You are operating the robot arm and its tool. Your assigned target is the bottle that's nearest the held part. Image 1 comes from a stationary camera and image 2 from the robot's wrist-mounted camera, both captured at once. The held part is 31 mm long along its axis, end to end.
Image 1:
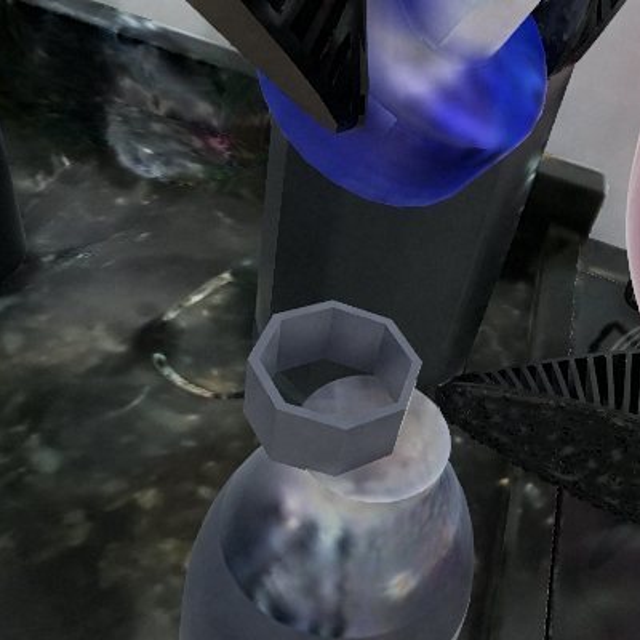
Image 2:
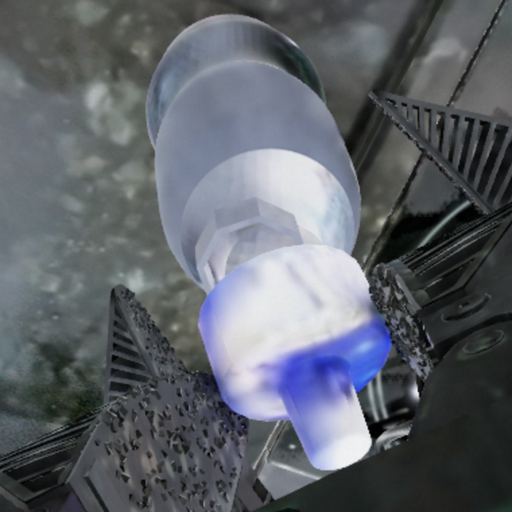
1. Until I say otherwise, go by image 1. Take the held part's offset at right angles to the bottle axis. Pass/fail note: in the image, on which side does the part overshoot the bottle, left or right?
Left
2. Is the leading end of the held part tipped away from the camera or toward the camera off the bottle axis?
away
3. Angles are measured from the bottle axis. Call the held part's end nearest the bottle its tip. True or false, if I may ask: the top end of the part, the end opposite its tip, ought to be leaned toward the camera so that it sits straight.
False
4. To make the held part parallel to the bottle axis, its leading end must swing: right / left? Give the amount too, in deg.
19.8° right
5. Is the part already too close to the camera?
No
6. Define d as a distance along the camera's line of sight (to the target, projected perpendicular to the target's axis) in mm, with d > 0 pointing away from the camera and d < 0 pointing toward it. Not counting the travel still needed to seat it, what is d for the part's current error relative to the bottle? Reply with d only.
9.9
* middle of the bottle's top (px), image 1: [339, 360]
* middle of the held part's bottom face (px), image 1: [378, 93]
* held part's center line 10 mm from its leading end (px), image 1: [419, 48]
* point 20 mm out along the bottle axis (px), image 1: [359, 259]
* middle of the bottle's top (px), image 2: [255, 270]
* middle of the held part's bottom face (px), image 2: [281, 302]
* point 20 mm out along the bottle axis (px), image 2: [263, 310]
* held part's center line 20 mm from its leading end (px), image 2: [319, 396]
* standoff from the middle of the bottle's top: 38.0 mm
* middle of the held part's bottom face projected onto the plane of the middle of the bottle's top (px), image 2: [262, 226]
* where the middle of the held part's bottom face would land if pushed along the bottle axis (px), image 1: [337, 311]
